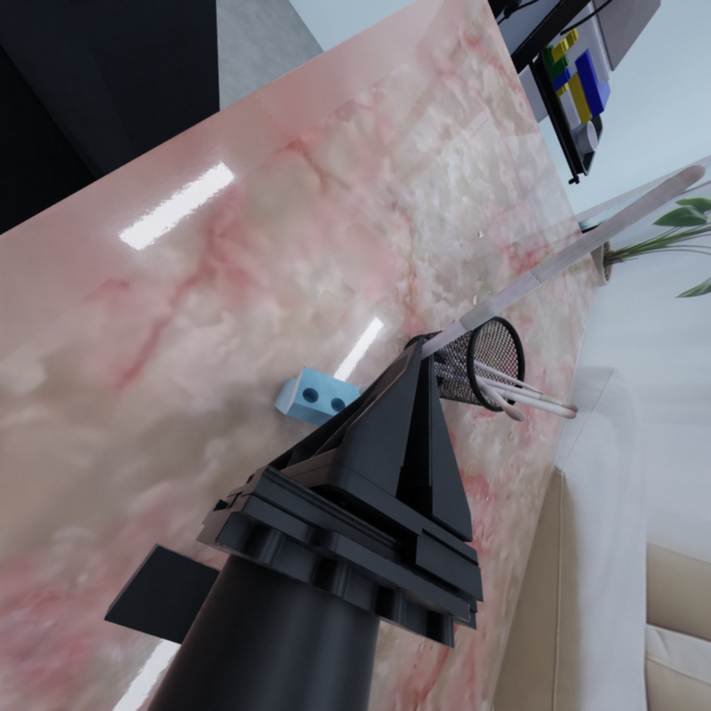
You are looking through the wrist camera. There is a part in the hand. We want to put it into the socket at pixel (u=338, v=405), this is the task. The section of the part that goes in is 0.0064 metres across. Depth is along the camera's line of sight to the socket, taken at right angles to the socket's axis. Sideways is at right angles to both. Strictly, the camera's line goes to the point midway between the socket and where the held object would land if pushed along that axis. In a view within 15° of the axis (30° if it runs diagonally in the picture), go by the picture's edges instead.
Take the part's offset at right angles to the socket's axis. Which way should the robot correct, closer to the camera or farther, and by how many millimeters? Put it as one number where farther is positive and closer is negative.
-6.5 mm
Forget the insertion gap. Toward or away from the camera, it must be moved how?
Toward the camera
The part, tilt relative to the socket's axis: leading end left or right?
left
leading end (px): (360, 393)
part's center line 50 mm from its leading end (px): (417, 355)
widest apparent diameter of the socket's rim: 16 px
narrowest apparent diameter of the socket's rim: 13 px
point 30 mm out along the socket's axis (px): (358, 382)
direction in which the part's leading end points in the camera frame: [-0.61, 0.51, 0.60]
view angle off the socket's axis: 39 degrees
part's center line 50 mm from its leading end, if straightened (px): (405, 346)
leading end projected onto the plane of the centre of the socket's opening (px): (348, 405)
